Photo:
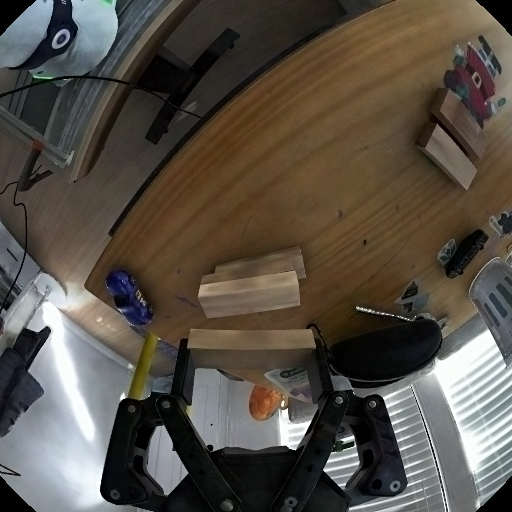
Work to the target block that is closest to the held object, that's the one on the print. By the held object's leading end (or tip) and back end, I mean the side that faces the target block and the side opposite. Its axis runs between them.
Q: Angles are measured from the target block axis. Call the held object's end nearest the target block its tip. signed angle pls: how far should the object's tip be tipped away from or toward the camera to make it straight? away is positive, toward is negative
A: -2°

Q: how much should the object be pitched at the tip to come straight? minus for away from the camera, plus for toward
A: +2°

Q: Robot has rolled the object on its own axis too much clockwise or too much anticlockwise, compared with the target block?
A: clockwise

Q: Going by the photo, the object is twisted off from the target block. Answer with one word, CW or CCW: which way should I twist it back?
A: CCW

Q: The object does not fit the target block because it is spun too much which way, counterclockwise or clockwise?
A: clockwise
